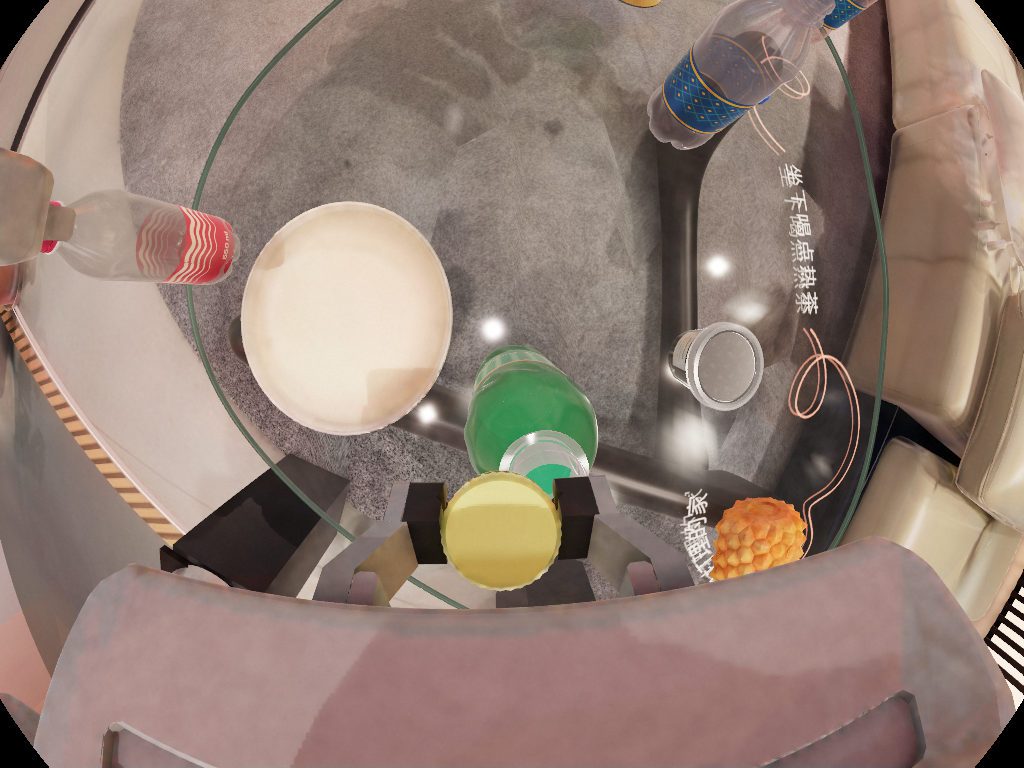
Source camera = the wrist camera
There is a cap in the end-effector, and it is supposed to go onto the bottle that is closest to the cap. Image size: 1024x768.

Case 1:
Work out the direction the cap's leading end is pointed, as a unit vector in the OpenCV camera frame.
[-0.03, 0.18, 0.98]
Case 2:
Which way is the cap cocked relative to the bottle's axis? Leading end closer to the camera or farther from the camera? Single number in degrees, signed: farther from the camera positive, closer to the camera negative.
20
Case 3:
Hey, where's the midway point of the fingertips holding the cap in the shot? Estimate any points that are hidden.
(499, 493)
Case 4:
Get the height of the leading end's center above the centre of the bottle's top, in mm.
15 mm
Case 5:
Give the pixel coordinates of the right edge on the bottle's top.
(589, 487)
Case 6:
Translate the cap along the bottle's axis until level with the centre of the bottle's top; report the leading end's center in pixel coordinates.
(500, 501)
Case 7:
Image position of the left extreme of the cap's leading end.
(448, 531)
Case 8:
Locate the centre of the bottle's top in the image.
(550, 494)
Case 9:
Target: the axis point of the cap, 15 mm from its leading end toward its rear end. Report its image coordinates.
(501, 532)
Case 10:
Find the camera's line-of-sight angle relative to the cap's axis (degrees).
9 deg
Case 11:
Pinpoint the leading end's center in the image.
(501, 523)
